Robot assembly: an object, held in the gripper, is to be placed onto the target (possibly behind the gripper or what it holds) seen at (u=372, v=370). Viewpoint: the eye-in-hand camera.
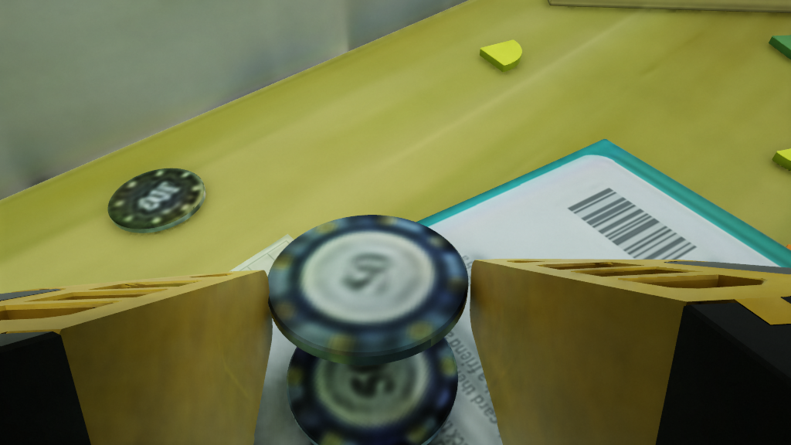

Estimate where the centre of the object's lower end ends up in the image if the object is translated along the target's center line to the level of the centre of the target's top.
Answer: [373, 355]
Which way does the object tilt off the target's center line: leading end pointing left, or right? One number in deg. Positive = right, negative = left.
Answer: -0.9
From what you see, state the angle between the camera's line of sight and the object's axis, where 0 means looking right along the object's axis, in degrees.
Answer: 45.6
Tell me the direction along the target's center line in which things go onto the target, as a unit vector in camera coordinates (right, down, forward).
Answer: [0.01, 0.72, 0.70]
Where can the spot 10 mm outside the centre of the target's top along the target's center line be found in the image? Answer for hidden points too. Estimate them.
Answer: [370, 347]
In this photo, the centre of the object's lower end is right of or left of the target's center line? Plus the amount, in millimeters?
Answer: 0.6 mm right
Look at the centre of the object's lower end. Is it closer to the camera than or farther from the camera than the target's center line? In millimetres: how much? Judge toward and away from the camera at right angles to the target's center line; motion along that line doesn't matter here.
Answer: 4.1 mm farther
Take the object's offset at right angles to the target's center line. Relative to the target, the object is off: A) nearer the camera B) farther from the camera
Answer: B
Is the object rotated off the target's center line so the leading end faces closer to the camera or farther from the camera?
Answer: Closer
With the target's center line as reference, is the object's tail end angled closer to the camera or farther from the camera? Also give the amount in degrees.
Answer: 6.5° farther
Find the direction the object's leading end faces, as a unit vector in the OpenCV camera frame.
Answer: [0.01, 0.79, 0.61]
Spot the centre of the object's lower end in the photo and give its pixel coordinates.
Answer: [368, 285]
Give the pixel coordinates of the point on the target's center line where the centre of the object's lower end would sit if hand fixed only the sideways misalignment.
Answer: [366, 301]
